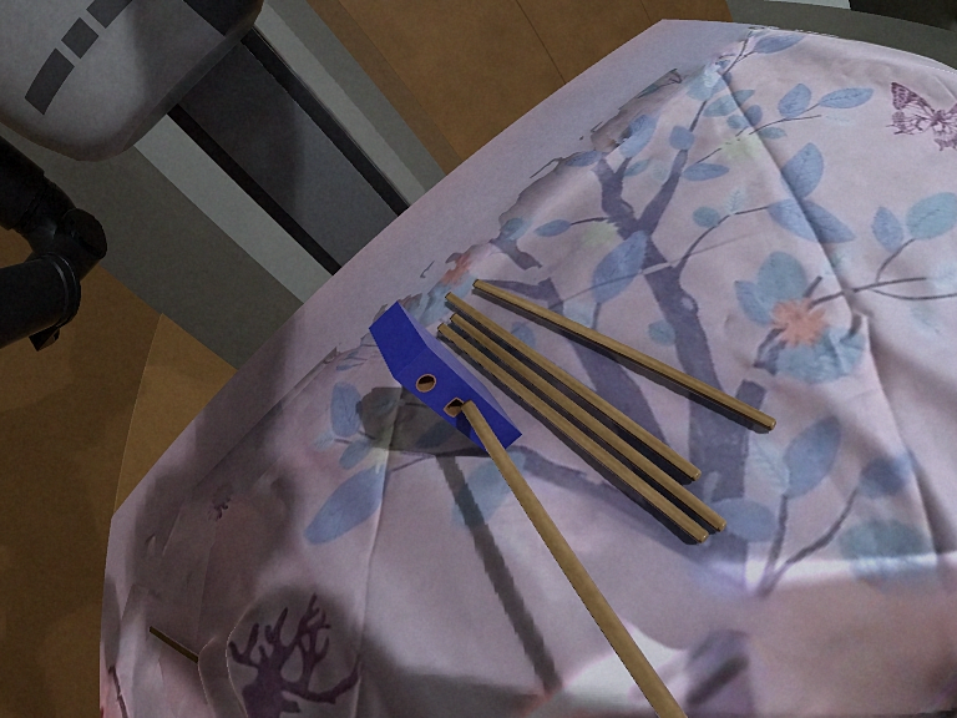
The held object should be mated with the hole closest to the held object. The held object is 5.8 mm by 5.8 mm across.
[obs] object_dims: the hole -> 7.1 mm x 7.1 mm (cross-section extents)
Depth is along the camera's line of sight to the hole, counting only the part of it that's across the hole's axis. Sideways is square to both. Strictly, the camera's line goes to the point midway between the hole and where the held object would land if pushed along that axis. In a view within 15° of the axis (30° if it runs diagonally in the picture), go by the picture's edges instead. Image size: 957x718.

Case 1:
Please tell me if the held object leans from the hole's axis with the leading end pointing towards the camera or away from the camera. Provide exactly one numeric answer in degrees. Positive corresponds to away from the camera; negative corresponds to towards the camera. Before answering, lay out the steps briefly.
Leading end at (467, 405)
50 mm back along its center line: (516, 482)
If it were straight, that would be at (523, 486)
The difference has a component of 6.2 px towards the camera
At about 1.6 px/mm, that's 6.2 / 1.6 = 3.9 mm
Its back end leans asin(3.9 / 50) = 4° that way, so its leading end points away from the camera
Answer: 4
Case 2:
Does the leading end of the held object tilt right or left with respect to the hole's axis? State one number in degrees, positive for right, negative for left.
1
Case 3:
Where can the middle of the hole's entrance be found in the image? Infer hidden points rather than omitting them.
(454, 407)
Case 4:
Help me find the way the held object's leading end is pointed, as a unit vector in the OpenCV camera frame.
[-0.36, -0.47, 0.81]
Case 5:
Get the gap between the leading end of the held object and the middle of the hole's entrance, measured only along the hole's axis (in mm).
2.6
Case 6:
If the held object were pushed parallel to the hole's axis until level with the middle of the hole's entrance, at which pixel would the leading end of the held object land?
(464, 401)
